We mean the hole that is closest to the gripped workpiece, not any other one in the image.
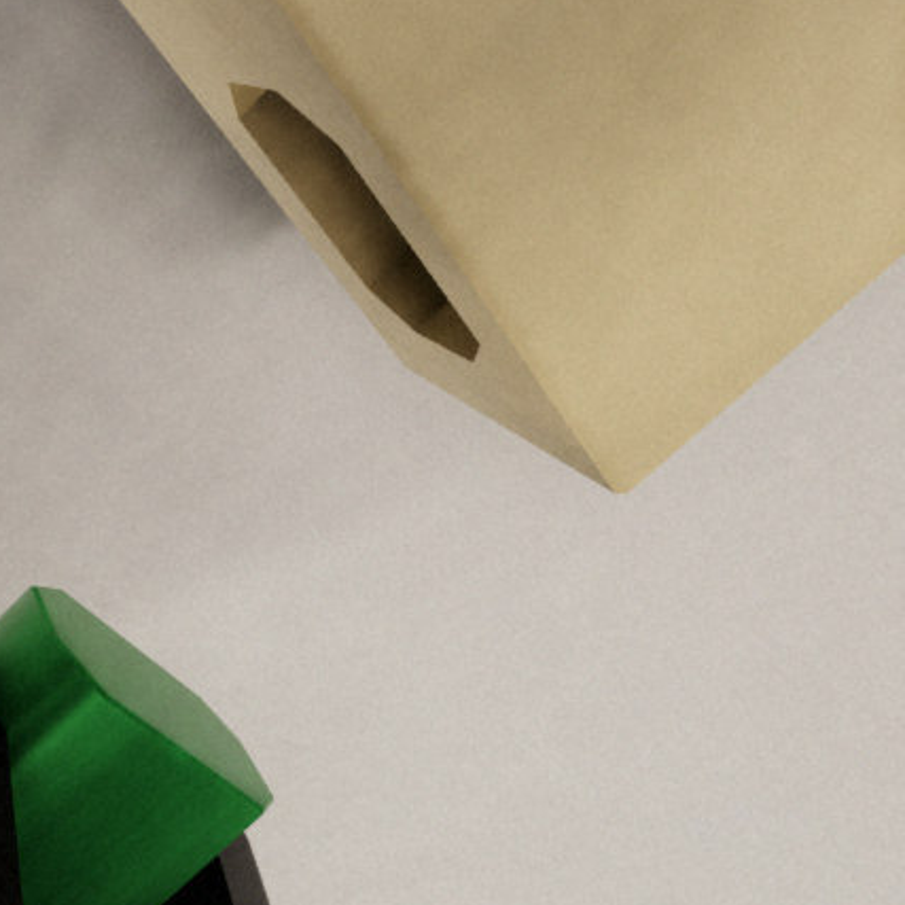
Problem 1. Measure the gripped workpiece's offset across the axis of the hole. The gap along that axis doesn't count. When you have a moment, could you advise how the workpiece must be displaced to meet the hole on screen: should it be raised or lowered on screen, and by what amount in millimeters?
Raised, 12.9 mm
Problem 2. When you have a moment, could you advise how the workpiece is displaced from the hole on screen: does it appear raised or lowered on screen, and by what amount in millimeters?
Lowered, 12.9 mm
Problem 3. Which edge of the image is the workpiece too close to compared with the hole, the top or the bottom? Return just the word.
bottom
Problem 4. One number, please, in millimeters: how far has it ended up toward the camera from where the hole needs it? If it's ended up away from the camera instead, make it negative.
+12.9 mm
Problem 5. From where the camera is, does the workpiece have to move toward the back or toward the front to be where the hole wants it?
back
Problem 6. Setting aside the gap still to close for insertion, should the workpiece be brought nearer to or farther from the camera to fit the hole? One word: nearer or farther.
farther
